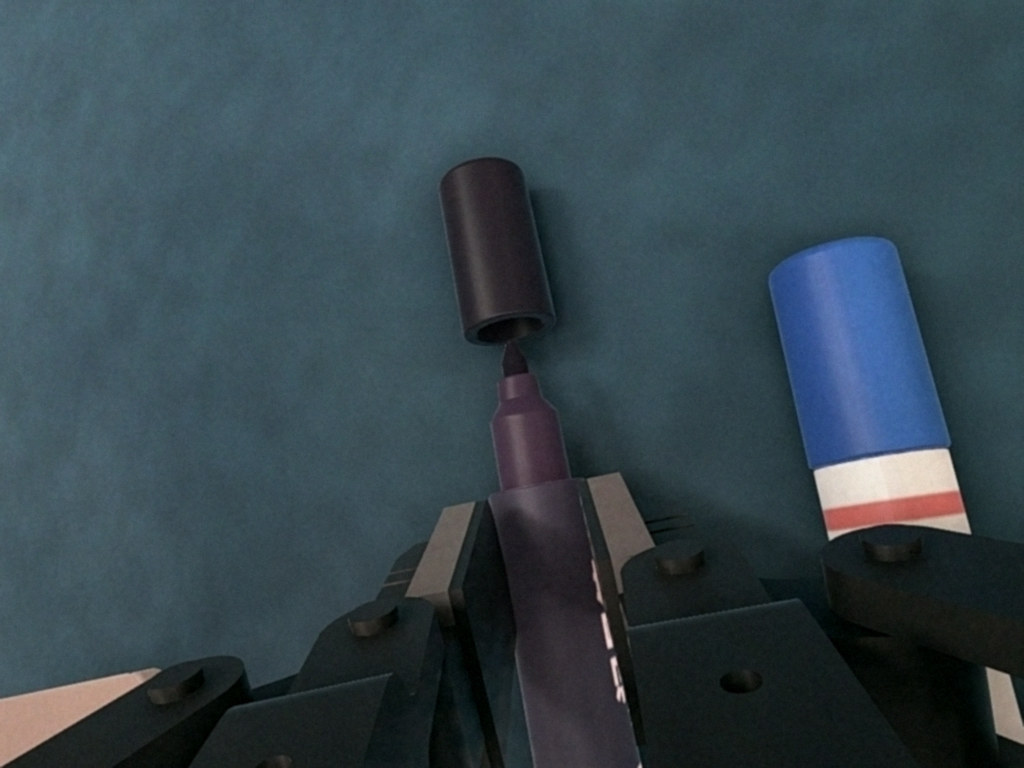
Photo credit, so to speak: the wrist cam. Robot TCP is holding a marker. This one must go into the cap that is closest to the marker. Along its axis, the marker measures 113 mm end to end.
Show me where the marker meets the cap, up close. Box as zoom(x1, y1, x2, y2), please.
zoom(300, 220, 630, 550)
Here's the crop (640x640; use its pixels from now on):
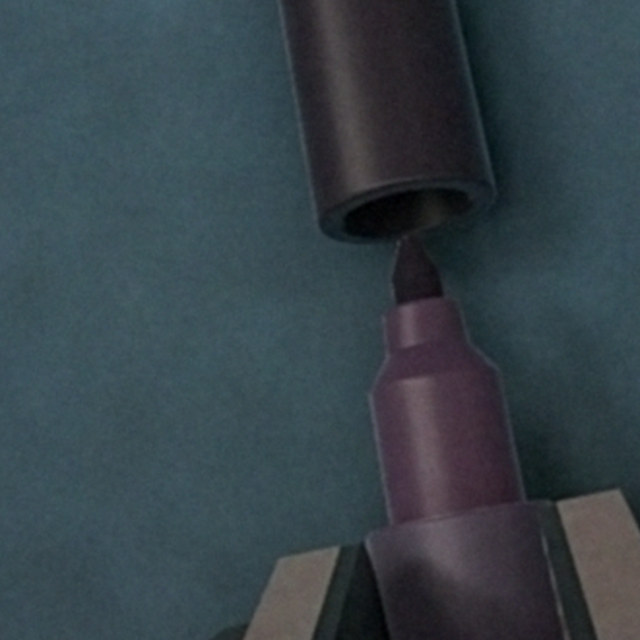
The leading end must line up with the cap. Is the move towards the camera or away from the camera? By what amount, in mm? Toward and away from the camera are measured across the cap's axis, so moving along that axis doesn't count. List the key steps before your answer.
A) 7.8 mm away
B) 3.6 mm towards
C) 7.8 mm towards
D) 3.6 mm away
Leading end at (408, 237), cap at (407, 214)
Gap along the axis ≈ 4.9 mm
Pushed straight in, it lands at (398, 187)
Its miss has a component of 27.5 px towards the camera
Scale that way ≈ 3.54 px/mm
Offset = 27.5 / 3.54 = 7.8 mm
So: A
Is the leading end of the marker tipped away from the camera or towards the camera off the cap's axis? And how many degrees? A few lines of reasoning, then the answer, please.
Leading end at (408, 237)
30 mm back along its center line: (468, 568)
If it were straight, that would be at (471, 566)
The difference has a component of 2.0 px away from the camera
At about 1.01 px/mm, that's 2.0 / 1.01 = 2.0 mm
Its tail end leans asin(2.0 / 30) = 4° that way, so its leading end points towards the camera
So: 4° towards
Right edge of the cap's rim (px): (471, 201)
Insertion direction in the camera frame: [-0.18, -0.95, 0.26]
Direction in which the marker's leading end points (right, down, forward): [-0.17, -0.97, 0.19]
